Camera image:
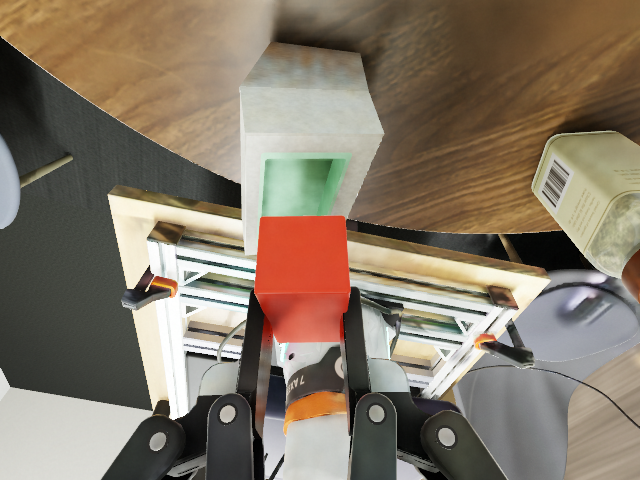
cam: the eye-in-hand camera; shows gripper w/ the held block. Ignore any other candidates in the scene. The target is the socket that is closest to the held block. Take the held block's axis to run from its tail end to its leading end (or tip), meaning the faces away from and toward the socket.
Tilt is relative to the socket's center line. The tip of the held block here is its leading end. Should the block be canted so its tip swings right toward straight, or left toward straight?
Left
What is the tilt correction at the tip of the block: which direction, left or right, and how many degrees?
Left, 9.6°
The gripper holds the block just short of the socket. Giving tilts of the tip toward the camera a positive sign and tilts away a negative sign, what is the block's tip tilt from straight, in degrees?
-2.1°
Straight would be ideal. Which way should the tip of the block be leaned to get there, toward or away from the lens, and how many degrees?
Toward the lens, 2.1°
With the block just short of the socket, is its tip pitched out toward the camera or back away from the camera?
Back away from the camera
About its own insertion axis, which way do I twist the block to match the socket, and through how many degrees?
Clockwise, through 11.1 degrees.
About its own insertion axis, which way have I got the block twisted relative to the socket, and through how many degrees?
Counterclockwise, through 11.1 degrees.
